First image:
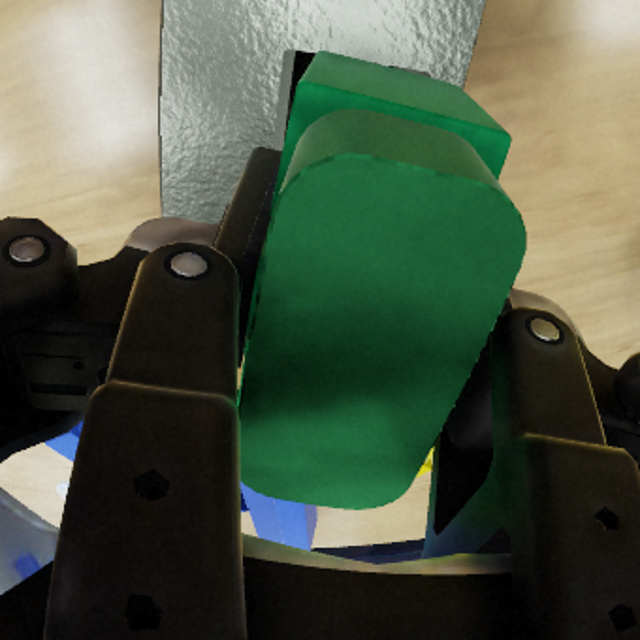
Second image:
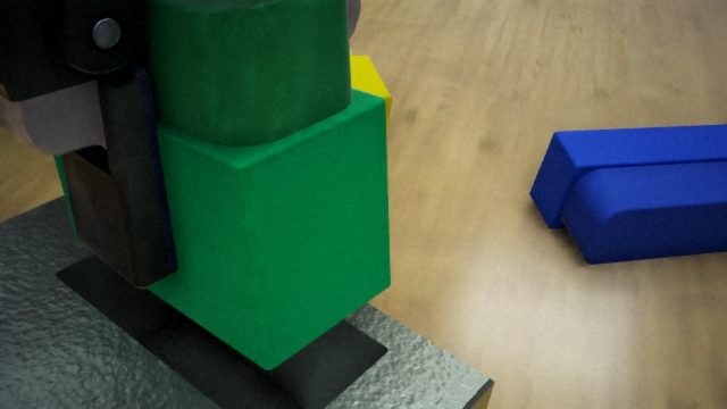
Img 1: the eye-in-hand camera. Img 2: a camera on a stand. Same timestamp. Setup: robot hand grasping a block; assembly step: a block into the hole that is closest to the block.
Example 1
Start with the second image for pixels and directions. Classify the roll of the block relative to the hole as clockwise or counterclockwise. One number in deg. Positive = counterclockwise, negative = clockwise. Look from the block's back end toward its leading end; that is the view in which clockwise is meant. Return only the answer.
-4
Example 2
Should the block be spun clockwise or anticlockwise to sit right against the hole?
anticlockwise
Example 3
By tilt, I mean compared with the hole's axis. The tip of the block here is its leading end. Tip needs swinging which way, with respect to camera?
Away from the camera.
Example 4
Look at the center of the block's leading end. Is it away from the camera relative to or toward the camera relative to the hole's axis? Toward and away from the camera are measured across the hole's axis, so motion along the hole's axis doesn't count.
Away
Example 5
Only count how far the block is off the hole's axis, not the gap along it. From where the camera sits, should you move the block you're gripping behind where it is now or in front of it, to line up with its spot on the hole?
In front
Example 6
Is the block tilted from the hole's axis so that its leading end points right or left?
Right
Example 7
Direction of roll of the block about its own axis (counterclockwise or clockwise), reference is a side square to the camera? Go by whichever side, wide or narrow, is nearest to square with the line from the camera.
Counterclockwise
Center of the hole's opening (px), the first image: (335, 186)
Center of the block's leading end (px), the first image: (354, 202)
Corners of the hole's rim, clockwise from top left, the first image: (284, 48), (432, 72), (376, 290), (261, 275)
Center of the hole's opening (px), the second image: (217, 311)
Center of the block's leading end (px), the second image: (224, 261)
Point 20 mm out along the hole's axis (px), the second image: (216, 233)
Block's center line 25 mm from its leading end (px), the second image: (206, 150)
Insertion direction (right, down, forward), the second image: [-0.10, 0.82, 0.57]
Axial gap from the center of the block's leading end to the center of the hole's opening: 10 mm
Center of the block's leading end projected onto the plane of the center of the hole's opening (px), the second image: (224, 296)
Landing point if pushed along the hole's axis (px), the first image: (354, 181)
